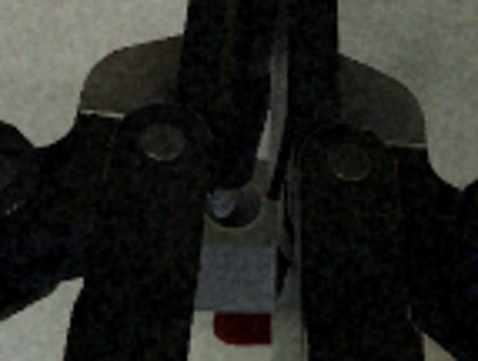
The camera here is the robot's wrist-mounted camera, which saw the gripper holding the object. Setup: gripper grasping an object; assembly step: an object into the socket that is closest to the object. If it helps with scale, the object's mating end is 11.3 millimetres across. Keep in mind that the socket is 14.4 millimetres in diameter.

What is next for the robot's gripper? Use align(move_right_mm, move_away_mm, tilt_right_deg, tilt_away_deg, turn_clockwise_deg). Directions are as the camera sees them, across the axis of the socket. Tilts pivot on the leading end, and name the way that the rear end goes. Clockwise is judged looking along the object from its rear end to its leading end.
align(2.3, 5.4, 0, 1, 0)
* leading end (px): (221, 209)
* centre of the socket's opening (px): (232, 202)
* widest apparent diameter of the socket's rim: 58 px
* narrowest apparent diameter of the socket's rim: 50 px
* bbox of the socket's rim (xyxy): [203, 177, 261, 228]
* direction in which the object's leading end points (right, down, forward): [-0.15, 0.60, 0.78]
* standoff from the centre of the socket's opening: 5.2 mm
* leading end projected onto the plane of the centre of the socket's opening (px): (219, 219)
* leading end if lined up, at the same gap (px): (234, 191)
